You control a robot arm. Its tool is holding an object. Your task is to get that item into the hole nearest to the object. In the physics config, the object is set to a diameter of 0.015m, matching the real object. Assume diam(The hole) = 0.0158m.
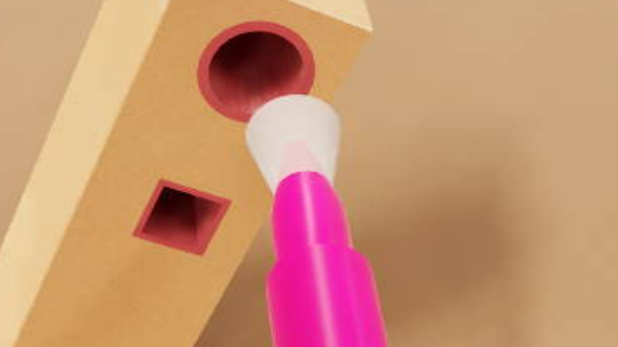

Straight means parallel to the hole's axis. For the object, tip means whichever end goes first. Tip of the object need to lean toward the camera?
No
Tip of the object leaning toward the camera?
Yes
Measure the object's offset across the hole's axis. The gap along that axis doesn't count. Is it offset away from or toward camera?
Away
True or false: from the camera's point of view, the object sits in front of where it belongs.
False
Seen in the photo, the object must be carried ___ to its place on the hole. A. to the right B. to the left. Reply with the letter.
B
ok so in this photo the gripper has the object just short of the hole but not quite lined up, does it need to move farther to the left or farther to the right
farther to the left
